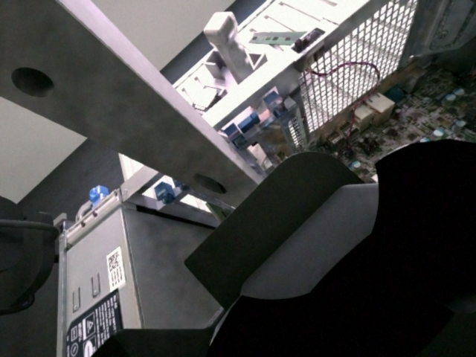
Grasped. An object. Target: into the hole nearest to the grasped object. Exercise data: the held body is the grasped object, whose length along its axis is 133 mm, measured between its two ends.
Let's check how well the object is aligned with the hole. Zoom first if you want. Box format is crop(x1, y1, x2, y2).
crop(170, 130, 270, 230)
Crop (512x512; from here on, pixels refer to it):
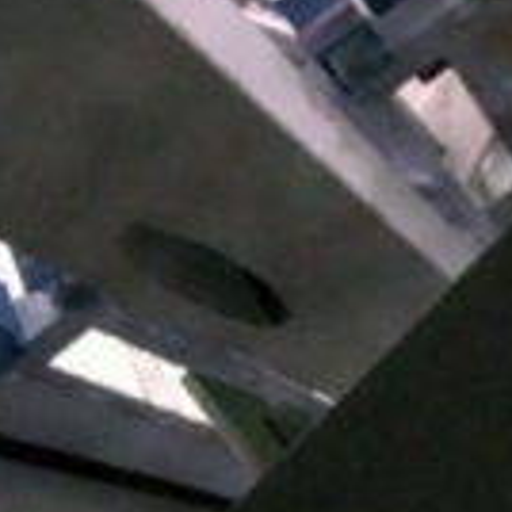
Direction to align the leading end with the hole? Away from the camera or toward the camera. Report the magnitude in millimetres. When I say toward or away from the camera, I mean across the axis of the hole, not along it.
toward, 9.6 mm
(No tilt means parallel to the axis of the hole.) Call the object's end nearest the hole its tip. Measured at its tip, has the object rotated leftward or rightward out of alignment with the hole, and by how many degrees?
Leftward, 11.8°
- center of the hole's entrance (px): (213, 282)
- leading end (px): (248, 396)
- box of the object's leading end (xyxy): [177, 369, 305, 418]
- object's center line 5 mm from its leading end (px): (274, 427)
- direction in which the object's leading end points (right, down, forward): [-0.62, -0.63, 0.46]
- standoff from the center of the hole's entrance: 10.0 mm
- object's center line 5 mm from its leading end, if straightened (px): (266, 432)
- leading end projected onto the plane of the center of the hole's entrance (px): (215, 329)
